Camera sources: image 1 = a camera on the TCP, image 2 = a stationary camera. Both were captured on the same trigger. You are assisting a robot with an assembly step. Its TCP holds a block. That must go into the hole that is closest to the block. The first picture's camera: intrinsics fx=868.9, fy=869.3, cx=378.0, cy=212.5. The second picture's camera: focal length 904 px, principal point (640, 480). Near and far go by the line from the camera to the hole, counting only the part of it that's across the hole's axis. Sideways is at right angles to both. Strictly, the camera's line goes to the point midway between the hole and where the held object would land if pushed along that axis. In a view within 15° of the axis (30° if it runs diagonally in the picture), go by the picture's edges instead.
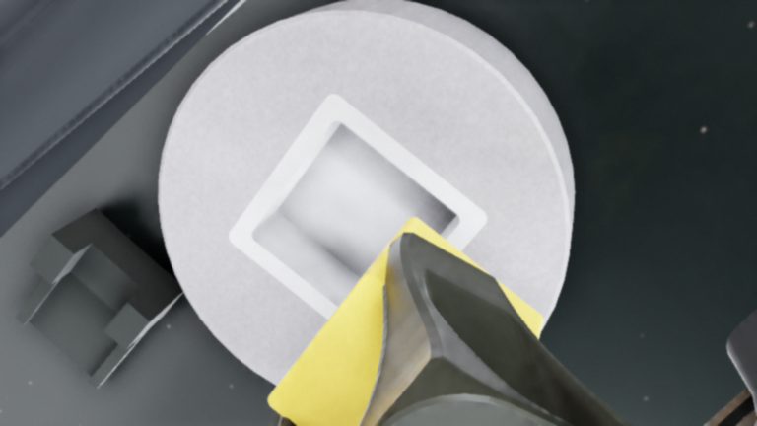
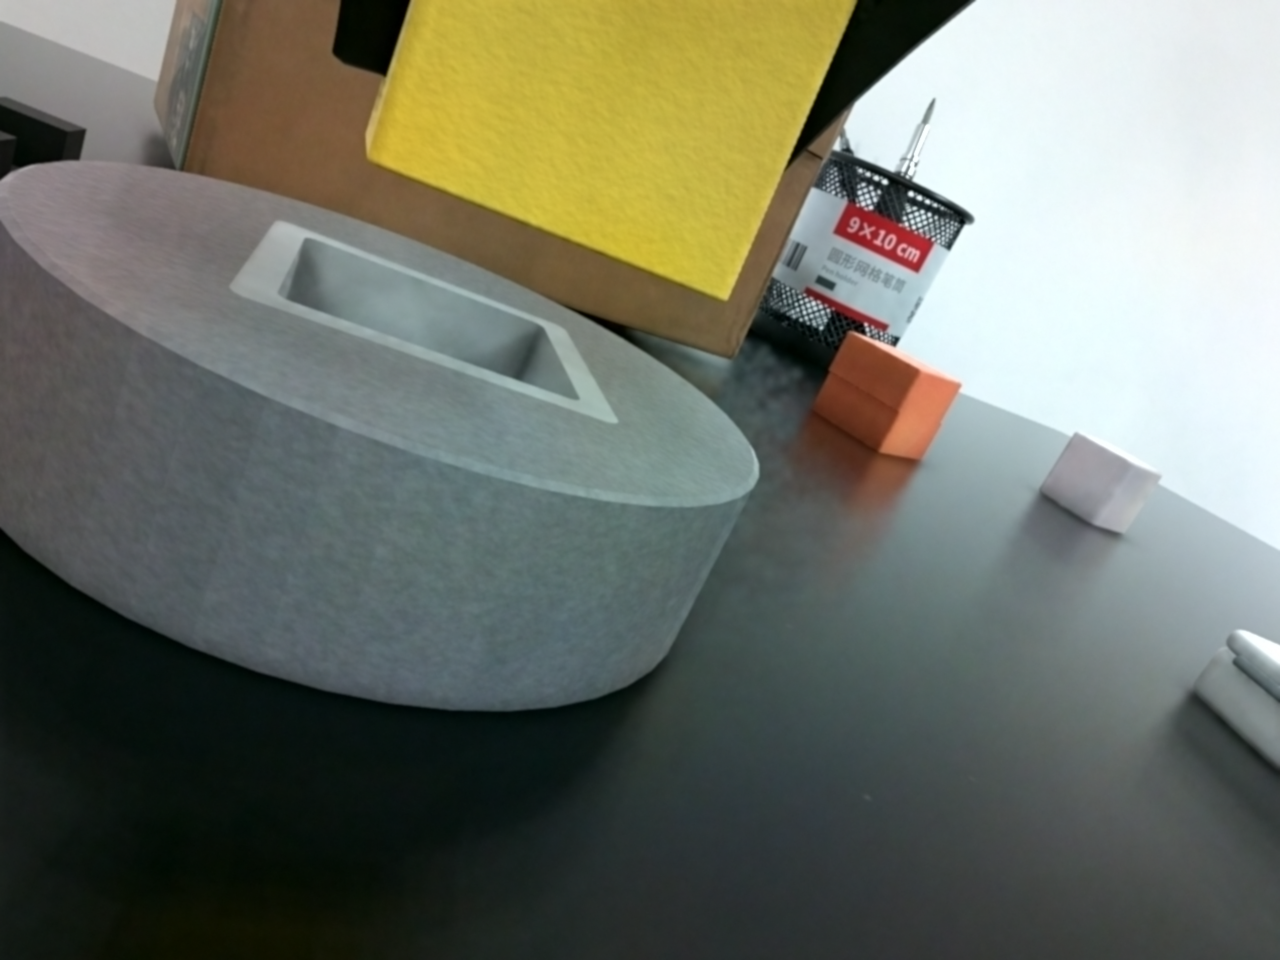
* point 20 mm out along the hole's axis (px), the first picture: (326, 260)
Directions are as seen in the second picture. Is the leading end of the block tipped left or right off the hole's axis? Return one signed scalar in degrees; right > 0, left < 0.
1
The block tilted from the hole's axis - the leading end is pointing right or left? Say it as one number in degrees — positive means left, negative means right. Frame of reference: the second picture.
-1
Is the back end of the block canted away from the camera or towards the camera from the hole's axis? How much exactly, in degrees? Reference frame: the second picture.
2 degrees away
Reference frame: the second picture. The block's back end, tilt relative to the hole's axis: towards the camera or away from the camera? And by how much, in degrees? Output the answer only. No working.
2 degrees away
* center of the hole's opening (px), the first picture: (352, 228)
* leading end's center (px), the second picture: (532, 214)
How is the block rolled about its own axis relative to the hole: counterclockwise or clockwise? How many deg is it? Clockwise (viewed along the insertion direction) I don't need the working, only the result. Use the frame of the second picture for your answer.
1 degree counterclockwise
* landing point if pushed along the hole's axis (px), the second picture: (467, 380)
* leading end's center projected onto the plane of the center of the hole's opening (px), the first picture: (445, 286)
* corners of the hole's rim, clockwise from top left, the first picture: (335, 117), (463, 219), (367, 330), (249, 236)
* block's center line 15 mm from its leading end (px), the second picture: (583, 71)
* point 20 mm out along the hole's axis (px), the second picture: (486, 171)
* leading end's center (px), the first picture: (429, 324)
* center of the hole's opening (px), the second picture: (433, 313)
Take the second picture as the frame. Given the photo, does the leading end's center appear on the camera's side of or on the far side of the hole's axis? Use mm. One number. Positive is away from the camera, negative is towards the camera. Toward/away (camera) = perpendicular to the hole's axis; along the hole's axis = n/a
-24
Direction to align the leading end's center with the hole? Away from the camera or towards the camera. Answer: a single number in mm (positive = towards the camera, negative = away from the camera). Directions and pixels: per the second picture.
-24
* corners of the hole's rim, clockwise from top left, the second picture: (305, 235), (542, 325), (582, 403), (275, 296)
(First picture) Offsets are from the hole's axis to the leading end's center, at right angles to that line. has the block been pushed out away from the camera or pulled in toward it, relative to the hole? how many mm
pushed out away from the camera, 1 mm
